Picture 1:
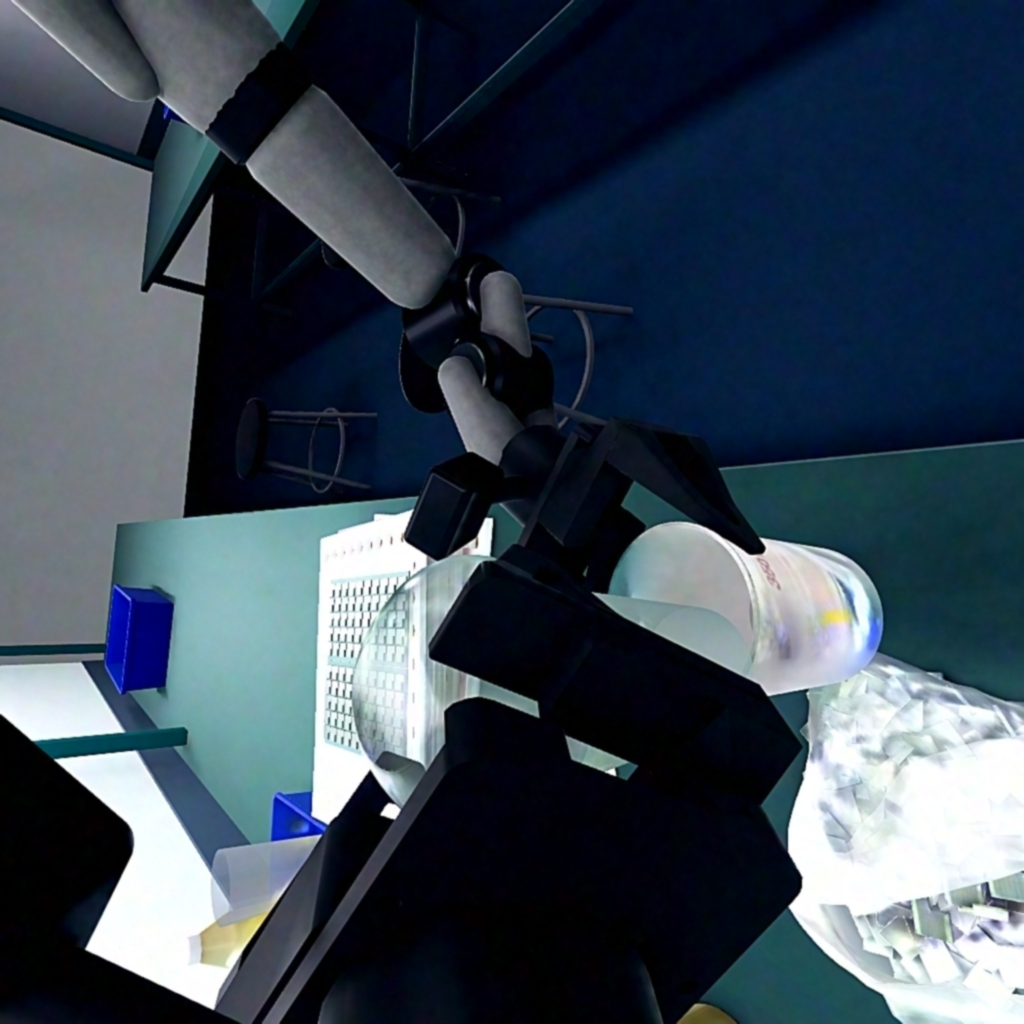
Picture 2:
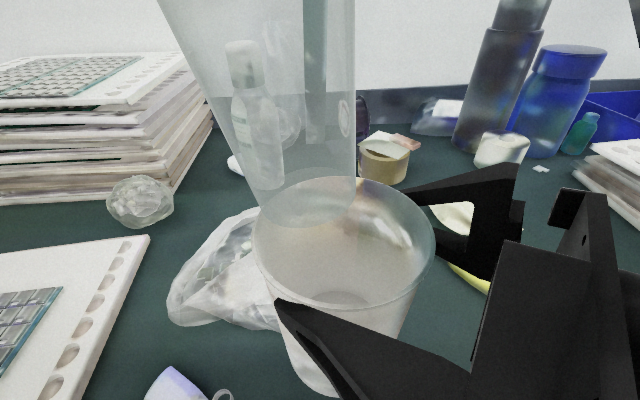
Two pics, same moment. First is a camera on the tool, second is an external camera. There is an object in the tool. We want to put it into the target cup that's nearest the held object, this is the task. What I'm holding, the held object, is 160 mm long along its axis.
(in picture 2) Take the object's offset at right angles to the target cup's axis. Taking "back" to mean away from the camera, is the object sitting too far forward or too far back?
too far back
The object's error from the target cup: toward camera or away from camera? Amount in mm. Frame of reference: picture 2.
Away from camera, 20.8 mm.
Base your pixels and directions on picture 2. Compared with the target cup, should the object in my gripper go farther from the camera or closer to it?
It should go closer to the camera.
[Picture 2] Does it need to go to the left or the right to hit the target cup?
right
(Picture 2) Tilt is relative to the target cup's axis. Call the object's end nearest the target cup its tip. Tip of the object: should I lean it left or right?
Left.
